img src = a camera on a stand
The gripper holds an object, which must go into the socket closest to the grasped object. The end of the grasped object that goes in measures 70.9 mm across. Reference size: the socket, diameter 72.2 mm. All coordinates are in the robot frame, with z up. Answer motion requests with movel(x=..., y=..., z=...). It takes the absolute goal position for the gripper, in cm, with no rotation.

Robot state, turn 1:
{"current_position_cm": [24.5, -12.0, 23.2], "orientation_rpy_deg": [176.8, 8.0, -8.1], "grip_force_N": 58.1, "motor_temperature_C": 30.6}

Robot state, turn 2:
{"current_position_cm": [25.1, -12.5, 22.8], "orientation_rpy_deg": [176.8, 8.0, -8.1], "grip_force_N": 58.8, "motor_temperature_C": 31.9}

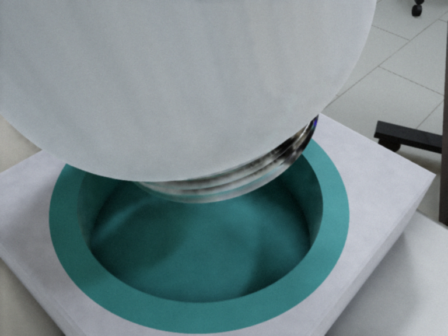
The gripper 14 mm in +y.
movel(x=25.1, y=-11.1, z=22.8)

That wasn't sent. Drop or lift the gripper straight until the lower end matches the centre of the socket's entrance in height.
movel(x=25.1, y=-12.5, z=21.4)
